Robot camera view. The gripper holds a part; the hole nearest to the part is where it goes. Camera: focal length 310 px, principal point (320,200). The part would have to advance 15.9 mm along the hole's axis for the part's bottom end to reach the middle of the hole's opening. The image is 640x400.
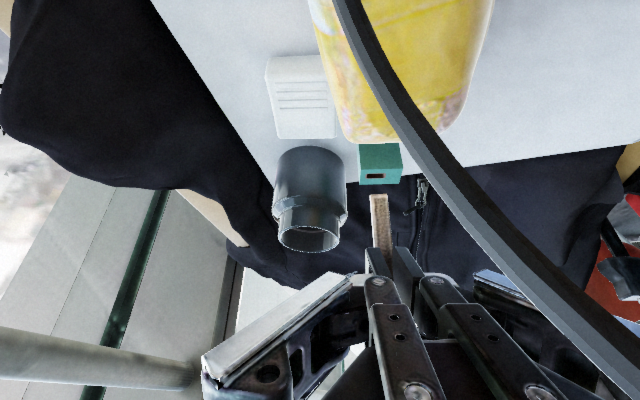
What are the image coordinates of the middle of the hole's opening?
(375,176)

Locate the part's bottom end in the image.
(378,194)

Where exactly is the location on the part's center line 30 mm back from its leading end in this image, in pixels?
(382,242)

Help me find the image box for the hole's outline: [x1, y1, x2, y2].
[366, 173, 385, 178]

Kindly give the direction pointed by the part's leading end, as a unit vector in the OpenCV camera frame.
[-0.01, -0.91, 0.41]

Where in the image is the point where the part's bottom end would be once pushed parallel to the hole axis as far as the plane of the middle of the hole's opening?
(375,174)

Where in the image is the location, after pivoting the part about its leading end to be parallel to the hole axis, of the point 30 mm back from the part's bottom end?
(383,239)

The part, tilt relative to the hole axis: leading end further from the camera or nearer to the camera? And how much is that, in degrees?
nearer, 9.1°

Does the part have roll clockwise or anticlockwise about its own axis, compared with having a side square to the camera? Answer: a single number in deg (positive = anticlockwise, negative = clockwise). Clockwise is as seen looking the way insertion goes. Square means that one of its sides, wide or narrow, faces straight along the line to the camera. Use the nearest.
-3.9

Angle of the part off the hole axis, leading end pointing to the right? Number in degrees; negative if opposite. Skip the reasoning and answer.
+1.5

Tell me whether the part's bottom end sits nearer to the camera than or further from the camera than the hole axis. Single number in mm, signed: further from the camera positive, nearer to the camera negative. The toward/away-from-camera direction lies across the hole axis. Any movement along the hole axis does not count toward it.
-1.9

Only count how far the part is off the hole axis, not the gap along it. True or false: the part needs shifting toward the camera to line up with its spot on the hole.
False
